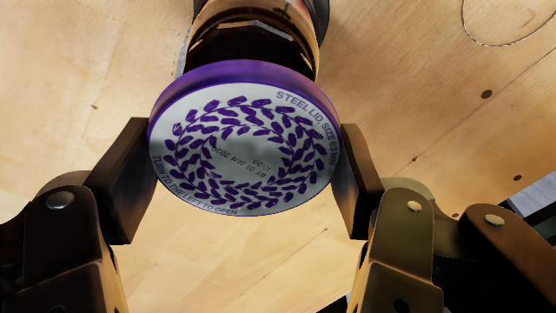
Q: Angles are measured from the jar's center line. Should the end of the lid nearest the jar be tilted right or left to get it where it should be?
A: right
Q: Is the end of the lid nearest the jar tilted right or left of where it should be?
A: left
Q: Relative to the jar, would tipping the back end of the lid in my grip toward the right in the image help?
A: No
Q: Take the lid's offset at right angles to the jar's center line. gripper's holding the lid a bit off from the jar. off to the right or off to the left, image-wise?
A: to the right
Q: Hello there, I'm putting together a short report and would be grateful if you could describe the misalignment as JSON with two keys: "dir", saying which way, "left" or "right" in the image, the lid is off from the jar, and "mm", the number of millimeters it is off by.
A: {"dir": "right", "mm": 2.6}
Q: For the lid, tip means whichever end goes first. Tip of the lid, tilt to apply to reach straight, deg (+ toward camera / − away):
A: -6.4°
